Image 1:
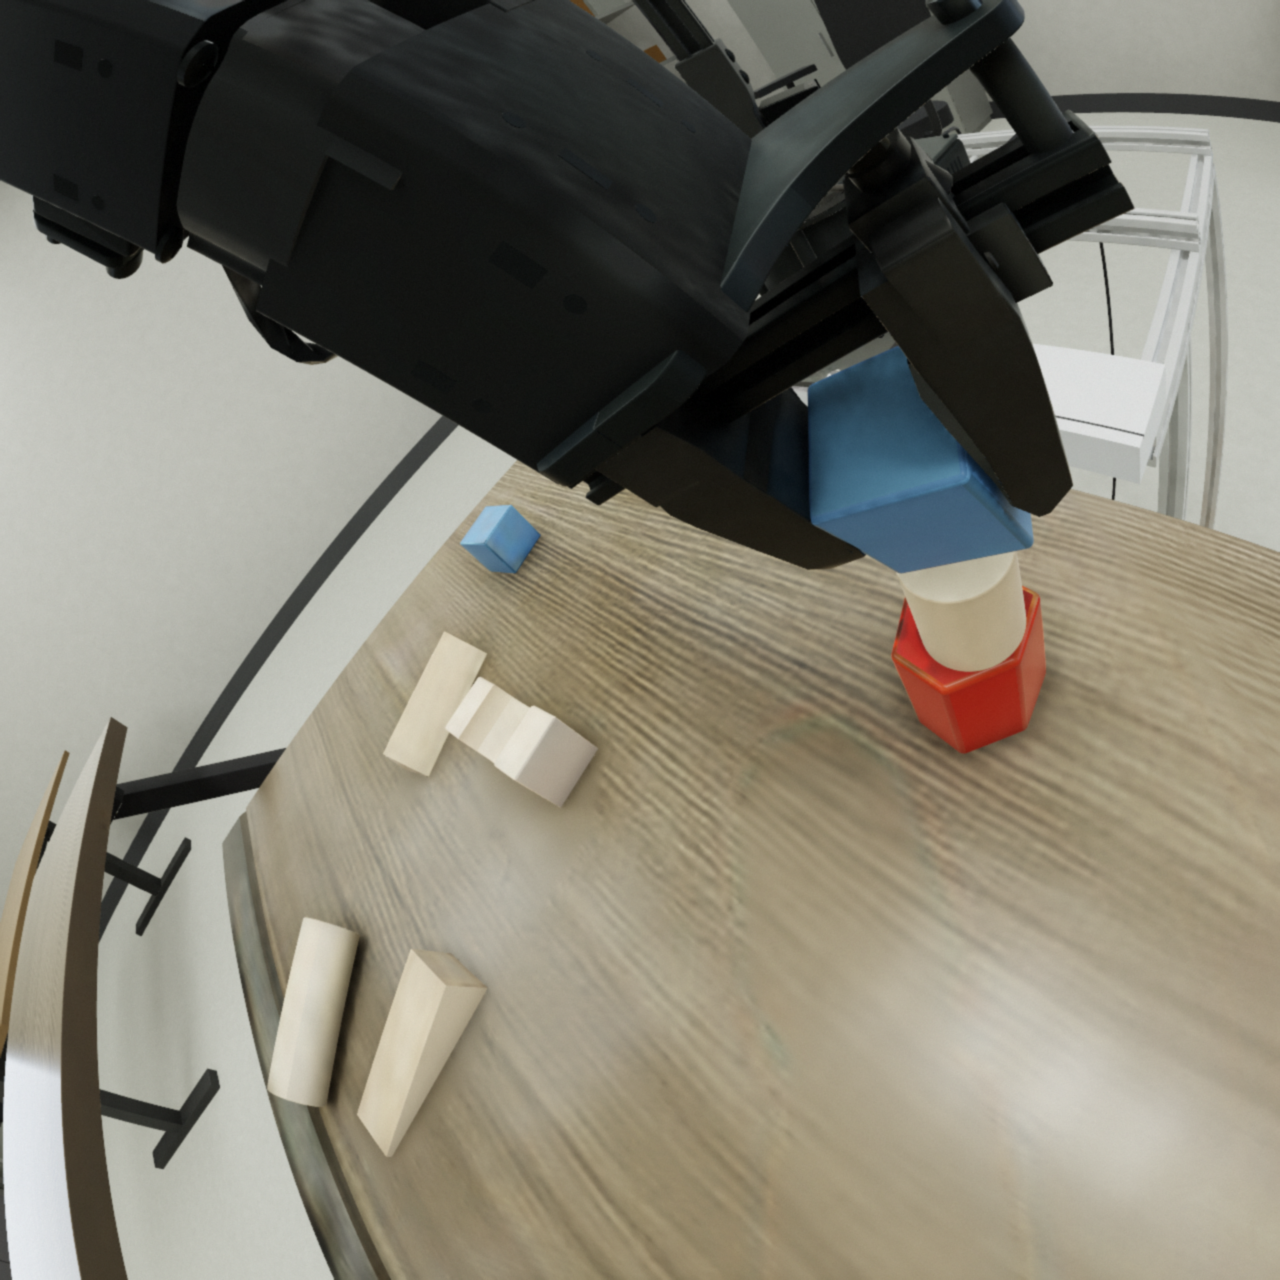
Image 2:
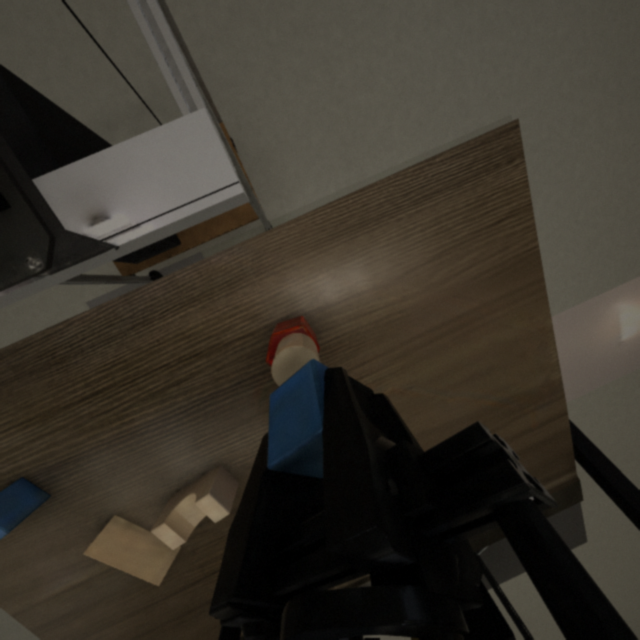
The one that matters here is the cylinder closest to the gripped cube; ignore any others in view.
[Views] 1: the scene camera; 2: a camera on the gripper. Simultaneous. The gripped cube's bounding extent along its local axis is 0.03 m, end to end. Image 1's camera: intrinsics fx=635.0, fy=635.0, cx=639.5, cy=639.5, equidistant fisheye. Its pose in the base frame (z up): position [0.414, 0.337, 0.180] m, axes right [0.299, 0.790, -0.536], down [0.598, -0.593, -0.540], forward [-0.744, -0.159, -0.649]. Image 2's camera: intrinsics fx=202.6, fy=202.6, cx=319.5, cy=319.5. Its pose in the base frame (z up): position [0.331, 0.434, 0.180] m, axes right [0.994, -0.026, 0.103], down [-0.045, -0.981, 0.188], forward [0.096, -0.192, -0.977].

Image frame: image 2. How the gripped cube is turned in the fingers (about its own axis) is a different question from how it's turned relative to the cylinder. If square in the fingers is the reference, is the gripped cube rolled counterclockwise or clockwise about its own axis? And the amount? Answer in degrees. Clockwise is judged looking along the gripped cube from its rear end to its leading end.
6 deg clockwise

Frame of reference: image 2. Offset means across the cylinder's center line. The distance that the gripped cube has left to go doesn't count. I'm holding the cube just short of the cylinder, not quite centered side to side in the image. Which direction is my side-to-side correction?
Leftward.

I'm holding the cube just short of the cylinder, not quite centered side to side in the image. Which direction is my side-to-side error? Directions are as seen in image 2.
Rightward.

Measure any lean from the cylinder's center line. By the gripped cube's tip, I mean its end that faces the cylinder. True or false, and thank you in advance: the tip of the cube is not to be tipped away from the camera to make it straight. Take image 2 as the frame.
False

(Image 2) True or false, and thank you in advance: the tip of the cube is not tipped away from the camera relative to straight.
True
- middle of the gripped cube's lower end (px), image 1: (958, 494)
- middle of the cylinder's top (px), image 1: (953, 549)
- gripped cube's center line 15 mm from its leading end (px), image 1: (921, 461)
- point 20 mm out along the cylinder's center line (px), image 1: (933, 485)
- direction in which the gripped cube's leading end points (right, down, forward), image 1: [0.79, 0.21, 0.58]
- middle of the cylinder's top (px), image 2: (296, 370)
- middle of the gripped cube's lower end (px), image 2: (312, 387)
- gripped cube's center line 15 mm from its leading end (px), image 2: (317, 418)
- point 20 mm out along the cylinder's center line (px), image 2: (296, 388)
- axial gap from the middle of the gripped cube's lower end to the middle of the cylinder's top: 22.0 mm
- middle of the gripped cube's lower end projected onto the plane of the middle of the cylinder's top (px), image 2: (310, 368)
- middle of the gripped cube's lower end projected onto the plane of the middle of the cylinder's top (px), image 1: (977, 566)

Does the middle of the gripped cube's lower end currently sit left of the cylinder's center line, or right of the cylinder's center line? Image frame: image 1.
right
